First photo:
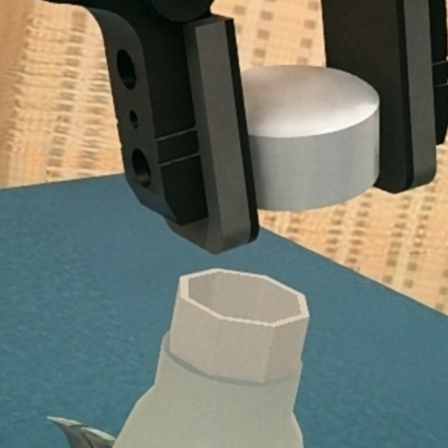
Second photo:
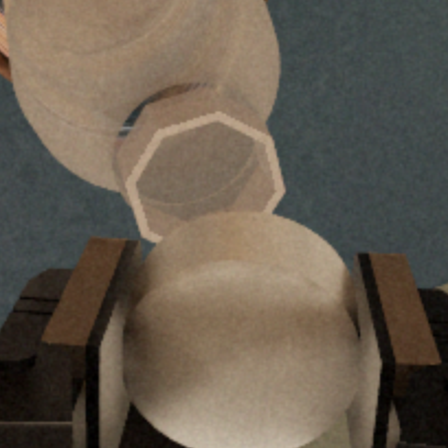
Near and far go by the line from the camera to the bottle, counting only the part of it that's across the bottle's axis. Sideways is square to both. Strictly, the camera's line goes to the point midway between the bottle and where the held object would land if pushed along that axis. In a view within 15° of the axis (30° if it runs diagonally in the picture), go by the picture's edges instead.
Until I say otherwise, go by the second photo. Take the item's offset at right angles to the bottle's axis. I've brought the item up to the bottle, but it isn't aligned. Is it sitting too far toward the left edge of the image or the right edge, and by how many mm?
The left edge, 2.7 mm

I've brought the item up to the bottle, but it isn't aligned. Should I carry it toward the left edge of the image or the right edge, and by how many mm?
The right edge, 2.7 mm

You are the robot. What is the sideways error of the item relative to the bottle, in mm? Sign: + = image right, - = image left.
-2.7 mm

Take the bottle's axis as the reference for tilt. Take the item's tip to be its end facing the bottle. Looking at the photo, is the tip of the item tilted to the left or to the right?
To the right.

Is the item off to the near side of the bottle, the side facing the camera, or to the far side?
far

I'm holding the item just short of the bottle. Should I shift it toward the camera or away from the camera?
I should shift it toward the camera.
